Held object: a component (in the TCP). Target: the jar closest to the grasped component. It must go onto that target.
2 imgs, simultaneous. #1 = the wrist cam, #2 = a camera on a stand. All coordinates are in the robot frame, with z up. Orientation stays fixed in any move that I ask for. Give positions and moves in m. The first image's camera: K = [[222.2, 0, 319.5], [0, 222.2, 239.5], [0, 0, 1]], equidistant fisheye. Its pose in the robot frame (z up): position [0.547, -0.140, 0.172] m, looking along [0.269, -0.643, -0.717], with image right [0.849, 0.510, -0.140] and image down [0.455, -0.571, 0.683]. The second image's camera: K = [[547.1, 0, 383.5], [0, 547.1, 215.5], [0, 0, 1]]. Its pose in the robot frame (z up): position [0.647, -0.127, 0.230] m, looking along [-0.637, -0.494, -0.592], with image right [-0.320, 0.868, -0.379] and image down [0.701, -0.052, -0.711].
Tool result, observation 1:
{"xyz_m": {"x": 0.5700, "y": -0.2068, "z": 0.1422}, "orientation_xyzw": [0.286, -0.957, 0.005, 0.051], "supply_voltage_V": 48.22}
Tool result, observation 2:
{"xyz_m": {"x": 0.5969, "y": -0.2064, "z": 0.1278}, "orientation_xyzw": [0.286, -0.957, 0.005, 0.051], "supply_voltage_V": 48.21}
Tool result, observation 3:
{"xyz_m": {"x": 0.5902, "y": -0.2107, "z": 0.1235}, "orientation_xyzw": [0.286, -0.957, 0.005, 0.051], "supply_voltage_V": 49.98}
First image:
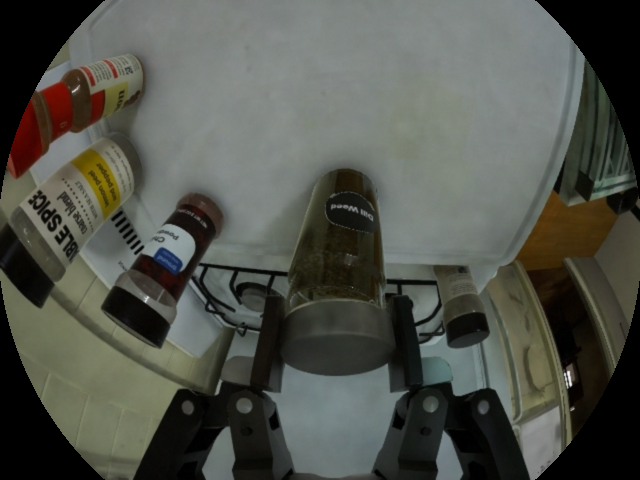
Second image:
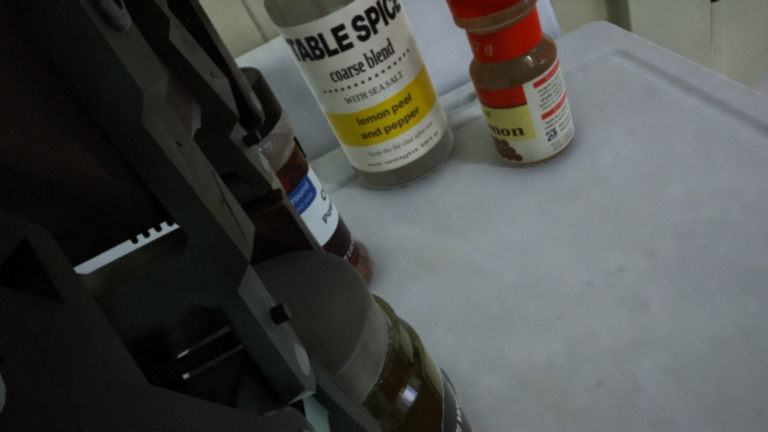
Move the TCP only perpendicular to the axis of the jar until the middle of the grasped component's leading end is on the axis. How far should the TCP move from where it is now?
{"x": -0.0049, "y": 0.0031, "z": 0.0000}
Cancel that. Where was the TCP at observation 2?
{"x": 0.5969, "y": -0.2064, "z": 0.1278}
